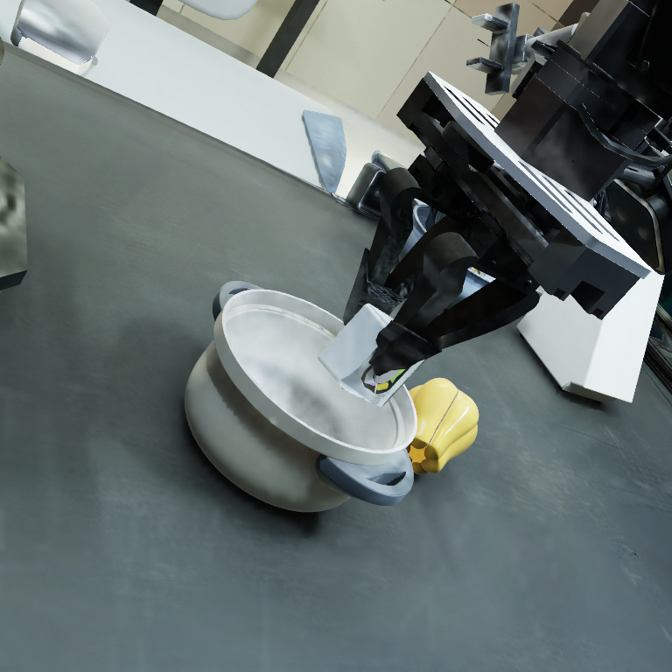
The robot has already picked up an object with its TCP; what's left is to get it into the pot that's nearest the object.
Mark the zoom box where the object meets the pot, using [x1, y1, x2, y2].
[120, 180, 490, 550]
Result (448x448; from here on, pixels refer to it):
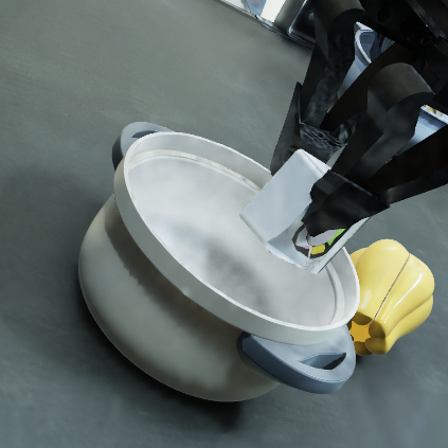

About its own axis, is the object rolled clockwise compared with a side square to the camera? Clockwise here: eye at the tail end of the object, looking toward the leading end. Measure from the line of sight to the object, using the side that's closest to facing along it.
Yes

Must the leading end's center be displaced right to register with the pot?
No

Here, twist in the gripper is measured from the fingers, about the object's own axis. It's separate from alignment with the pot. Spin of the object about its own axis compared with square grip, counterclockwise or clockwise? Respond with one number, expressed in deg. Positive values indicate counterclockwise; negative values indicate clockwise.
12

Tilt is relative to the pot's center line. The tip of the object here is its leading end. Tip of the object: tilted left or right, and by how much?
Left by 5°

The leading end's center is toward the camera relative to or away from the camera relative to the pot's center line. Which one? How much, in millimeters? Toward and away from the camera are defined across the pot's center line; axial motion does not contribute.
Toward, 14.2 mm

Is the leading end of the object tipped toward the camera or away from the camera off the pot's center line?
Toward

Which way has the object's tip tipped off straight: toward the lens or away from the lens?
Toward the lens, by 15°.
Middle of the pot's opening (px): (246, 224)
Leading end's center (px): (278, 246)
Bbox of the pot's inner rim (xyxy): [127, 135, 356, 326]
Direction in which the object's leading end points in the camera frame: [-0.66, 0.73, 0.19]
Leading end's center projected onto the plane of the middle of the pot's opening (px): (266, 260)
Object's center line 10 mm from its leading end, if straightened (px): (291, 228)
